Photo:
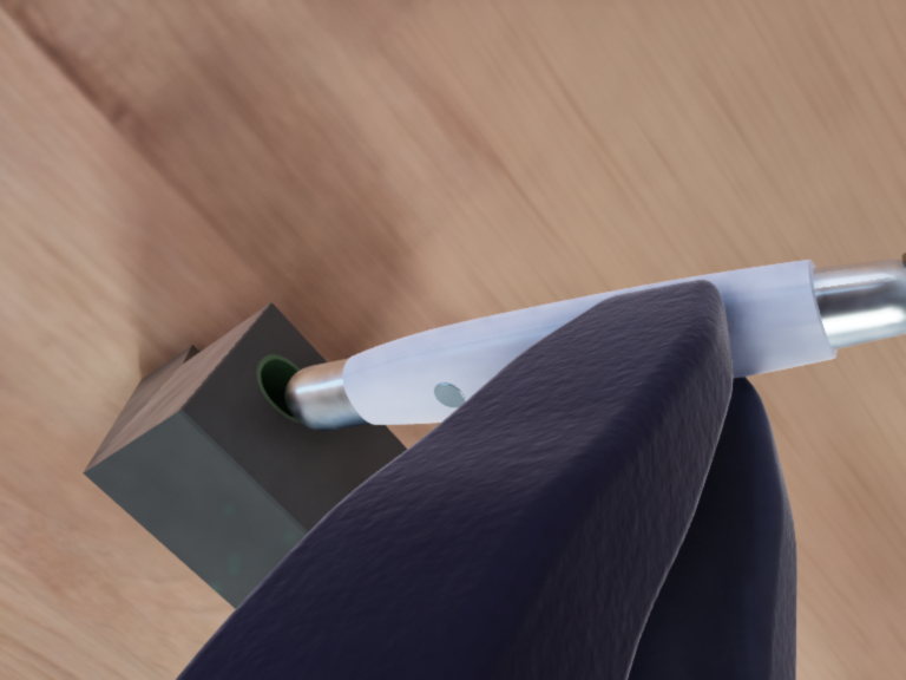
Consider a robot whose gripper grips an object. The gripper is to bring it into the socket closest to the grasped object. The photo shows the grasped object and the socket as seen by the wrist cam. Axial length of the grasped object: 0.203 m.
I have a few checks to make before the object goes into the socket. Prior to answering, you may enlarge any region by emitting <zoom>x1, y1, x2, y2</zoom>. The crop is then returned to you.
<zoom>190, 230, 580, 620</zoom>
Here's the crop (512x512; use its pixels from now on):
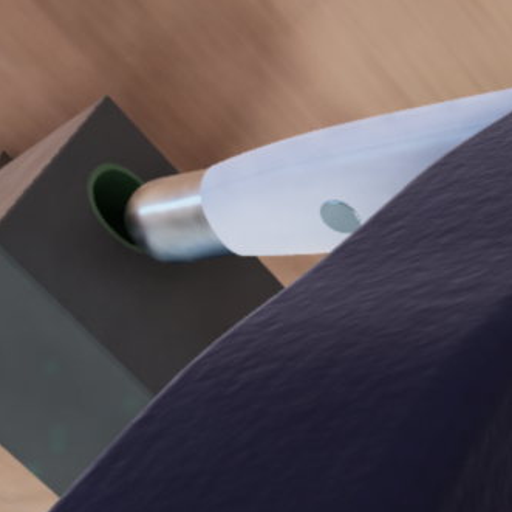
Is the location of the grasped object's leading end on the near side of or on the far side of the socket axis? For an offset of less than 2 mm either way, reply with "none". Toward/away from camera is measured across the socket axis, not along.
near side
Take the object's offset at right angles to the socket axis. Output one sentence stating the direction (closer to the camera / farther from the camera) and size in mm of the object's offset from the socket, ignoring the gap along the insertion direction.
The object is 8.7 mm closer to the camera.
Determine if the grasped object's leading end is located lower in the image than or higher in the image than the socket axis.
lower
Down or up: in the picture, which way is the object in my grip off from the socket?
down
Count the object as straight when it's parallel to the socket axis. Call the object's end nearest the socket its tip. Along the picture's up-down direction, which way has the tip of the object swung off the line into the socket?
Upward
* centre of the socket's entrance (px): x=128, y=209
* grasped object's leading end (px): x=136, y=227
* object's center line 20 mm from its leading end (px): x=244, y=206
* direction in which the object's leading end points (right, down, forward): [-0.82, 0.18, 0.54]
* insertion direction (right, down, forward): [-0.75, 0.42, 0.52]
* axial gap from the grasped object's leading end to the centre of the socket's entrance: 7.6 mm
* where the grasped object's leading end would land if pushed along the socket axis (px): x=102, y=247
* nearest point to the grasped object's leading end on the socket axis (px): x=161, y=189
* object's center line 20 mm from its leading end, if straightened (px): x=234, y=170
